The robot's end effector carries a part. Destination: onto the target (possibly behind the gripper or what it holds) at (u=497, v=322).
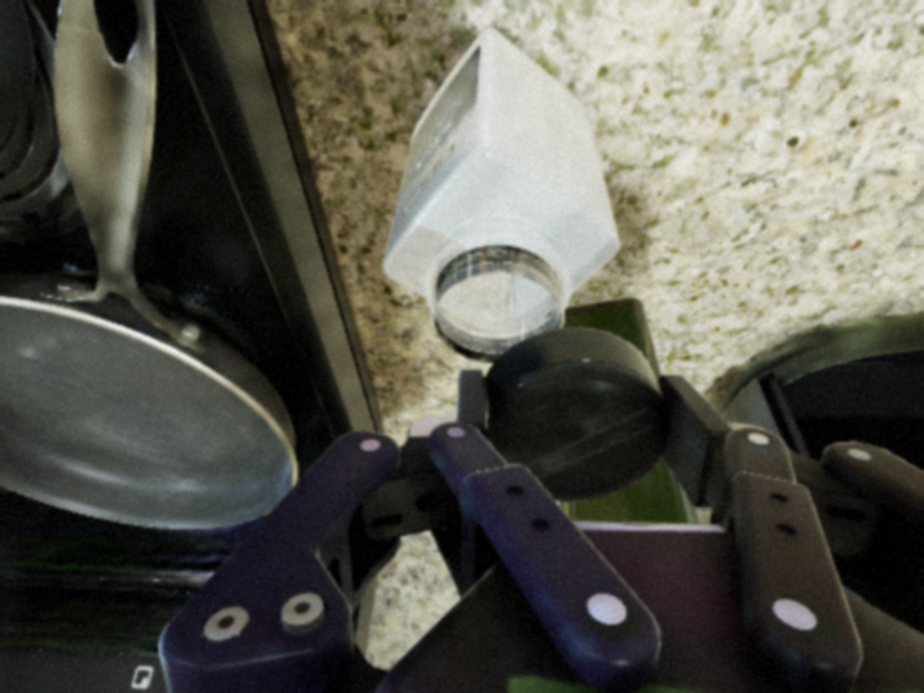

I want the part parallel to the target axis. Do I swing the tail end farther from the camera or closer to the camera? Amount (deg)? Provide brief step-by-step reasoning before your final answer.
Leading end at x=566, y=398
10 mm back along its center line: x=570, y=420
If it were straight, that would be at x=568, y=424
The difference has a component of 3.7 px closer to the camera
At about 1.91 px/mm, that's 3.7 / 1.91 = 1.9 mm
Its tail end leans asin(1.9 / 10) = 11° that way, so its leading end points farther from the camera
Final answer: farther, 11°

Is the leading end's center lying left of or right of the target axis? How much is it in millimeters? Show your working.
Leading end at x=566, y=398, target at x=497, y=322
Gap along the axis ≈ 34.5 mm
Pushed straight on, it lands at x=558, y=321
Its miss has a component of 61.0 px right
Scale that way ≈ 2.79 px/mm
Offset = 61.0 / 2.79 = 21.9 mm
Final answer: right, 21.9 mm

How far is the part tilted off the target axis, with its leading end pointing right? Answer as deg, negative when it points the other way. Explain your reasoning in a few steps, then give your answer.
Leading end at x=566, y=398
10 mm back along its center line: x=570, y=420
If it were straight, that would be at x=568, y=424
The difference has a component of 1.5 px right
At about 3.36 px/mm, that's 1.5 / 3.36 = 0.4 mm
Its tail end leans asin(0.4 / 10) = 2° that way, so its leading end points left
Final answer: -2
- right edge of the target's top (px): x=565, y=318
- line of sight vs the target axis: 45°
